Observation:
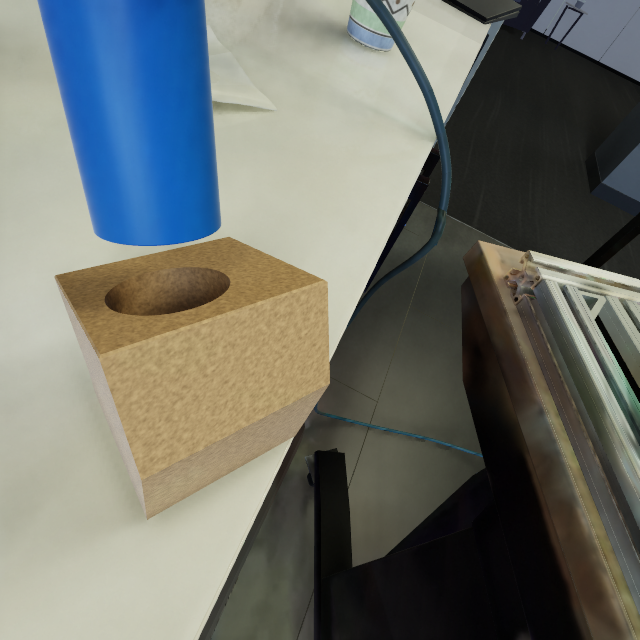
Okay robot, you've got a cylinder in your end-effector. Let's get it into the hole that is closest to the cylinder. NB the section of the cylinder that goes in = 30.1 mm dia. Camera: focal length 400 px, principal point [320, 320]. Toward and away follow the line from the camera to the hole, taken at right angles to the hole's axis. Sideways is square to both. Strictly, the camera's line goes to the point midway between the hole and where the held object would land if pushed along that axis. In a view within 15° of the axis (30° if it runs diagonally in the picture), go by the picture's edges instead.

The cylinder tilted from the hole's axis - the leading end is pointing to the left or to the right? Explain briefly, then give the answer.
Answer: Leading end at [160, 226]
30 mm back along its center line: [138, 88]
If it were straight, that would be at [130, 88]
The difference has a component of 8.3 px to the right
At about 5.0 px/mm, that's 8.3 / 5.0 = 1.7 mm
Its back end leans asin(1.7 / 30) = 3° that way, so its leading end points to the left
So: Left
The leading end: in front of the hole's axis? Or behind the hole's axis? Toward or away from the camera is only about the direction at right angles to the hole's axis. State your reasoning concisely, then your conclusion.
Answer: Leading end at [160, 226], hole at [169, 288]
Gap along the axis ≈ 15.6 mm
Pushed straight in, it lands at [173, 283]
Its miss has a component of 4.2 px away from the viewer
Scale that way ≈ 1.37 px/mm
Offset = 4.2 / 1.37 = 3.1 mm
So: Behind
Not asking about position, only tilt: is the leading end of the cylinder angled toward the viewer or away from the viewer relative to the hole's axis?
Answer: Away
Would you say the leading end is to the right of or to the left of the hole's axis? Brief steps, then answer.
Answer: Leading end at [160, 226], hole at [169, 288]
Gap along the axis ≈ 15.6 mm
Pushed straight in, it lands at [173, 283]
Its miss has a component of 4.2 px to the right
Scale that way ≈ 3.98 px/mm
Offset = 4.2 / 3.98 = 1.1 mm
So: Right
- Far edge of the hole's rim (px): [165, 268]
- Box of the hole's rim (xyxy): [104, 267, 230, 315]
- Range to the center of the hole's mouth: 11.3 cm
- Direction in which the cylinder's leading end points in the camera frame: [-0.05, 0.86, 0.51]
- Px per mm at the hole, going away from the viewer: 1.4
